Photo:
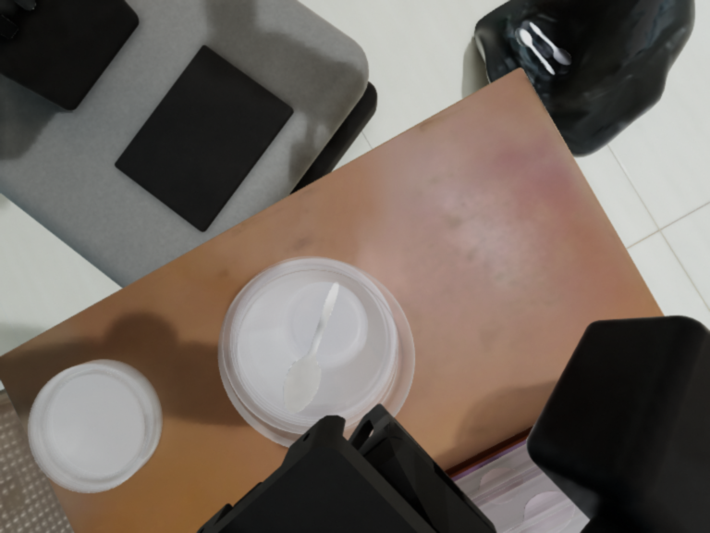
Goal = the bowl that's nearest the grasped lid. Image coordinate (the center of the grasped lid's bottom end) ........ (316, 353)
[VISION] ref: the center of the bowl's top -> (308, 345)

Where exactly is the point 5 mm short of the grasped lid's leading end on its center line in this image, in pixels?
(314, 357)
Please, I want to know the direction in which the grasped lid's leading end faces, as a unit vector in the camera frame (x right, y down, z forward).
[0.06, -0.08, 0.99]
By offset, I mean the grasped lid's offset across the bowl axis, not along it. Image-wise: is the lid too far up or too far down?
Too far down
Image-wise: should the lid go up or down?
Up
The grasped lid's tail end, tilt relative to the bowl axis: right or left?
left
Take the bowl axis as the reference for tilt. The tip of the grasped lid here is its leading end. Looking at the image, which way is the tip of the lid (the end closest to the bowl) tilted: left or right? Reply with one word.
right
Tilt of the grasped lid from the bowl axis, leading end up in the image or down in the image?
up
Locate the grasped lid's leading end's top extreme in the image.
(314, 257)
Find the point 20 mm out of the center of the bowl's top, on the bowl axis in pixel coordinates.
(302, 353)
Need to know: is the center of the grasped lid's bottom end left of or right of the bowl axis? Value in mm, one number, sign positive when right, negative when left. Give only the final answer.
6.7
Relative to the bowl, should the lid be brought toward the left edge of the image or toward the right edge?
It should be brought toward the left edge.
